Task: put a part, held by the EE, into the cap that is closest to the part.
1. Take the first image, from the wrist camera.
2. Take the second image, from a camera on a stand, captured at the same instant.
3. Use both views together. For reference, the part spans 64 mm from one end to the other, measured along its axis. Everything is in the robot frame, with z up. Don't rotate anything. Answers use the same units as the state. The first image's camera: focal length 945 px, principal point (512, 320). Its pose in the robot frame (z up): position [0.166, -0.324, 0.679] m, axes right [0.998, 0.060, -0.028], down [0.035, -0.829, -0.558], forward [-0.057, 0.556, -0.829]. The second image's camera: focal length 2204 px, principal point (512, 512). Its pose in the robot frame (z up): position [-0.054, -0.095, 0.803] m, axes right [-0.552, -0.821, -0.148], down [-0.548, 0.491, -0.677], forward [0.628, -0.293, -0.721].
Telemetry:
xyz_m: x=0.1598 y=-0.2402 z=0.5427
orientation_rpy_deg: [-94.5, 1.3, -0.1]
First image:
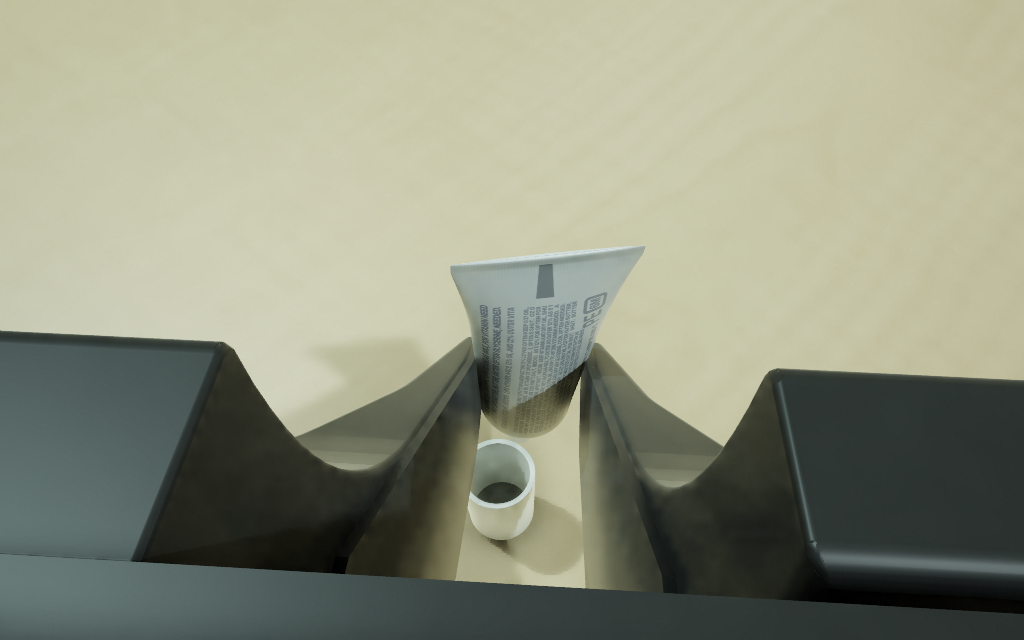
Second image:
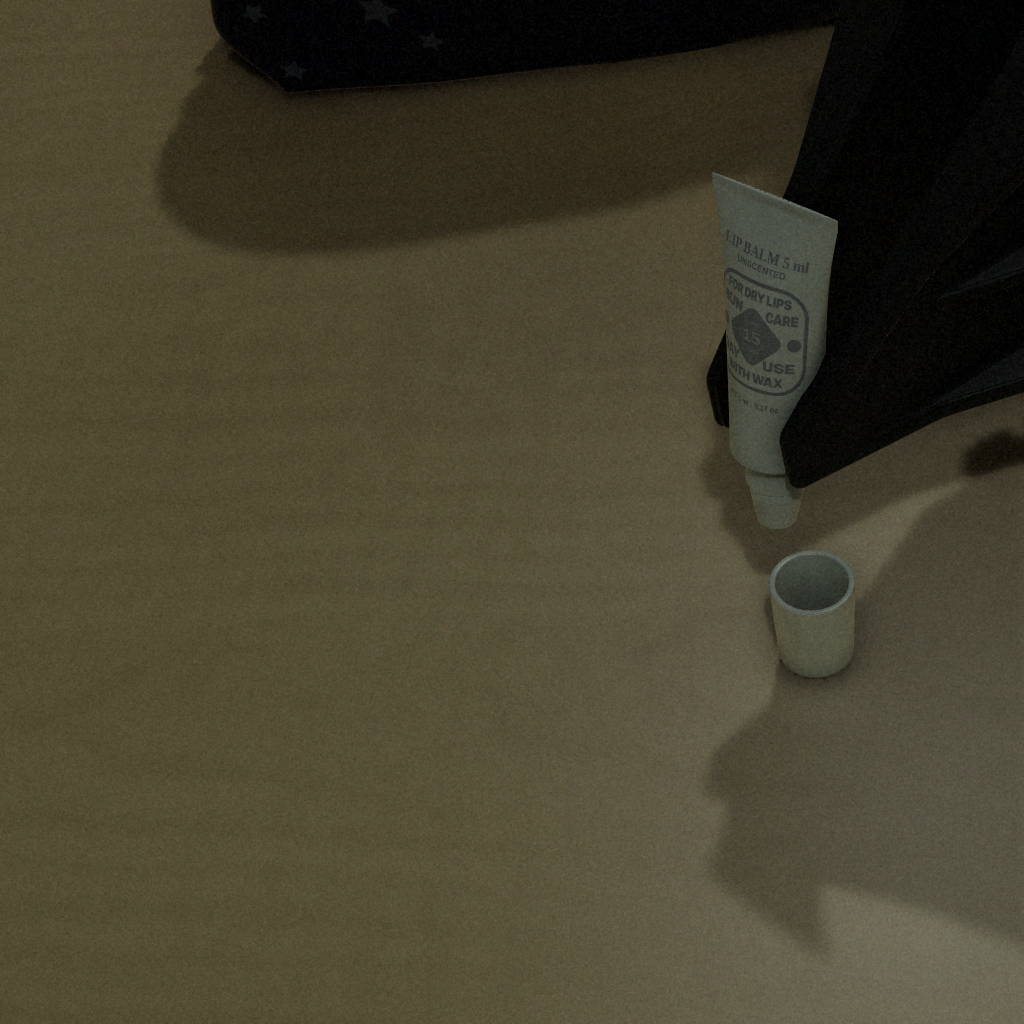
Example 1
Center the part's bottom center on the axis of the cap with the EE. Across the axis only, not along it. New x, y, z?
x=0.1551 y=-0.2431 z=0.5427
